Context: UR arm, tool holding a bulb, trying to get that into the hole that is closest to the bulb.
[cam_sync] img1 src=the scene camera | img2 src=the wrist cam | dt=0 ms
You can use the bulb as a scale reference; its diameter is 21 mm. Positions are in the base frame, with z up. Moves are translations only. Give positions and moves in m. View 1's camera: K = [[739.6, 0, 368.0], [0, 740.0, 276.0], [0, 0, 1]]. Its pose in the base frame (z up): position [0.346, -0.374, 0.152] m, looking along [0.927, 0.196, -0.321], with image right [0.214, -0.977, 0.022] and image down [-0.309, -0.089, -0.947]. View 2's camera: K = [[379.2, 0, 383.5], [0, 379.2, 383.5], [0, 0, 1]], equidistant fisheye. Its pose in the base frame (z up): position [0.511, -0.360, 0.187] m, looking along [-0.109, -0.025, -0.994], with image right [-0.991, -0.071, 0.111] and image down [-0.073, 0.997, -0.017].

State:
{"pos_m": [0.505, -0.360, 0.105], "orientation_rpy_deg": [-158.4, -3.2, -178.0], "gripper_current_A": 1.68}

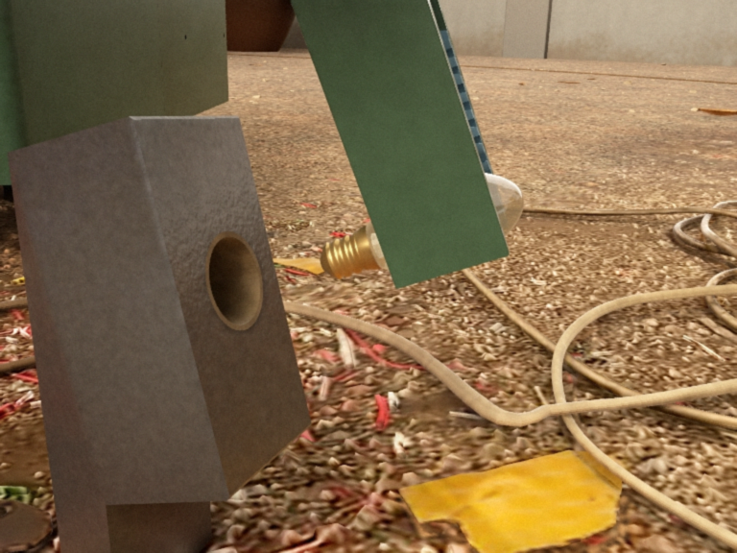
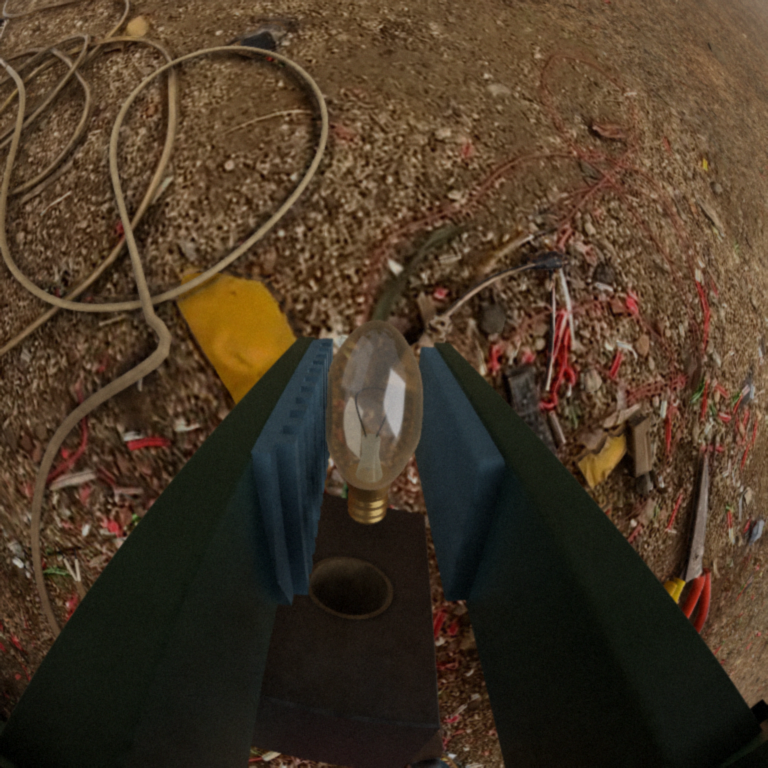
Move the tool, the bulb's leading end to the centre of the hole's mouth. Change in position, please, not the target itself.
[0.003, 0.023, -0.007]
